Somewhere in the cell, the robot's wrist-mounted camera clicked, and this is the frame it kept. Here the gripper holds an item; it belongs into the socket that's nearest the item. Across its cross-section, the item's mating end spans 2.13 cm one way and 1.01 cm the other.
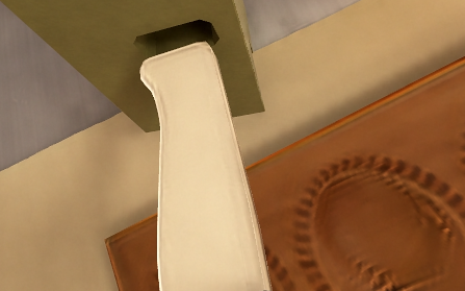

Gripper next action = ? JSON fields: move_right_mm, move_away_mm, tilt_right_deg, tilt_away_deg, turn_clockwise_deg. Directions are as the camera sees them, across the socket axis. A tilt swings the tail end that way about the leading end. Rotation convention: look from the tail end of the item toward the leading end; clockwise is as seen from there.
{"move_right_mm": -0.2, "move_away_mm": 0.1, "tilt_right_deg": -2, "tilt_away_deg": 6, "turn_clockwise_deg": 1}
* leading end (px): [178, 56]
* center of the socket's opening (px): [176, 41]
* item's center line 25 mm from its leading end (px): [188, 135]
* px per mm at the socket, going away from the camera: 2.1
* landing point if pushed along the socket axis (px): [176, 40]
